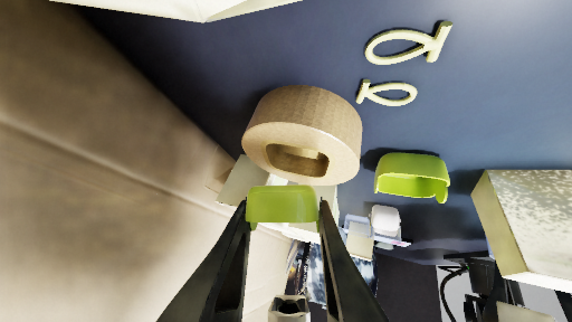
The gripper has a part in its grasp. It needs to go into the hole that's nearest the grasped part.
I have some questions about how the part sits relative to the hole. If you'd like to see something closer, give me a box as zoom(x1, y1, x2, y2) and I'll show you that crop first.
zoom(210, 130, 360, 280)
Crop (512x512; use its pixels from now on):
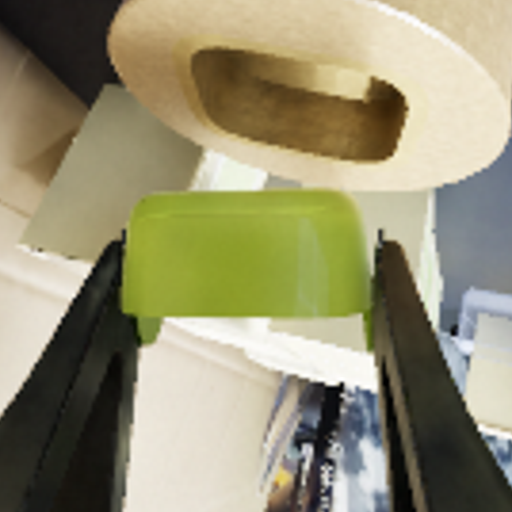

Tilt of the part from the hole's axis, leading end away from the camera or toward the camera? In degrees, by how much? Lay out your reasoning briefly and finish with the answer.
If it were straight, the part would be seen about 72° from end-on
It's seen about 88° from end-on
Its tail end leans 88 - 72 = 16° away from the camera, so its leading end points toward the camera
Answer: toward, 16°

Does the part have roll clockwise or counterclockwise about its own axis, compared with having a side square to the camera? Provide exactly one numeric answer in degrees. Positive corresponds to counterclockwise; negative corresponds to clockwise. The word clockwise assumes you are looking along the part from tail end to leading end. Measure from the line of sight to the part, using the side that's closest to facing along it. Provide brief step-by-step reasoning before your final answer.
Across its leading end, its midline runs from (159, 192) to (351, 187)
Square to the camera, that would run from (153, 192) to (350, 187)
So it's rolled about 13° counterclockwise
Answer: 13

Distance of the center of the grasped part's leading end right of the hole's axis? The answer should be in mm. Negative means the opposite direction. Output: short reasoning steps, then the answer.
Leading end at (252, 190), hole at (296, 111)
Gap along the axis ≈ 21.8 mm
Pushed straight in, it lands at (278, 99)
Its miss has a component of 20.7 px left
Scale that way ≈ 4.47 px/mm
Offset = 20.7 / 4.47 = 4.6 mm
Answer: -4.6

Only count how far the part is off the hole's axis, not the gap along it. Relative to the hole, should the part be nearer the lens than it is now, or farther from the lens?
Farther

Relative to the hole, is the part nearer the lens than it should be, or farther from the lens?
Nearer

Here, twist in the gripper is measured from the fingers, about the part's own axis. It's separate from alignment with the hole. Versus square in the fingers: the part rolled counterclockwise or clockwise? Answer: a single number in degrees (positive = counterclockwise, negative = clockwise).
7

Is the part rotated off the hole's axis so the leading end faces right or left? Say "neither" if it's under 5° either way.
left

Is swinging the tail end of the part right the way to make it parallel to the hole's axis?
no

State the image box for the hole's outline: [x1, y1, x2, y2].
[191, 47, 408, 163]

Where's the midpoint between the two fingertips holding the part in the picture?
(252, 252)

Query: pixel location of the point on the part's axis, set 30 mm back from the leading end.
(255, 344)

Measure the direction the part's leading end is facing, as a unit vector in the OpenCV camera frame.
[-0.02, -0.98, 0.17]
